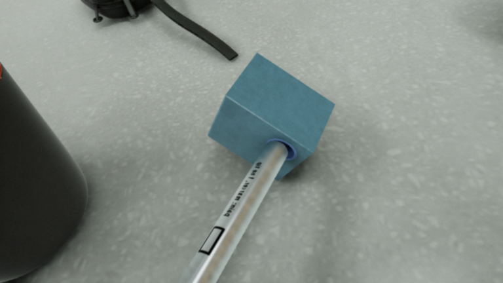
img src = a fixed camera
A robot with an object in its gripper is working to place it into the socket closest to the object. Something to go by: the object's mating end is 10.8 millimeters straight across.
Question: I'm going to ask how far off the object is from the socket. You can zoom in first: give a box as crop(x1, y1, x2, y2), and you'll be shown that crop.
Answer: crop(200, 90, 350, 240)
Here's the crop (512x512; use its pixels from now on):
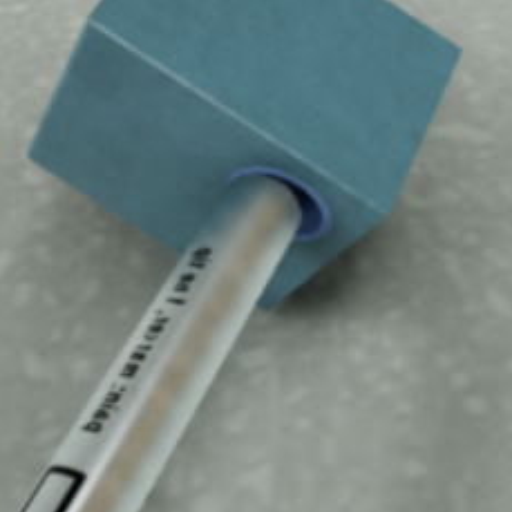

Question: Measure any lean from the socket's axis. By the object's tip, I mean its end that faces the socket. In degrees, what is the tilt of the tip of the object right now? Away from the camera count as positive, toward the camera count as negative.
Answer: +7°

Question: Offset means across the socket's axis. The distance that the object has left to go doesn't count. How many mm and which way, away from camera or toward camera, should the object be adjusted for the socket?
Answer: 2.7 mm away from the camera.

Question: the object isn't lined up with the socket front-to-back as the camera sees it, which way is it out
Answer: forward, toward the camera

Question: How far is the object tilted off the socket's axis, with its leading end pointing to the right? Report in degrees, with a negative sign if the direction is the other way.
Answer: 2

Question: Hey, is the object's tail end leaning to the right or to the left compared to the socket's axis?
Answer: left
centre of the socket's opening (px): [278, 204]
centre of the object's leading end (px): [266, 199]
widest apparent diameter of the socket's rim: 93 px
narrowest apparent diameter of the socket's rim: 51 px
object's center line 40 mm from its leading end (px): [123, 439]
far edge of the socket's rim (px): [267, 226]
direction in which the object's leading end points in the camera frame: [0.45, -0.65, 0.62]
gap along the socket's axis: 1.9 mm
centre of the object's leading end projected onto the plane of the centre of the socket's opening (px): [272, 189]
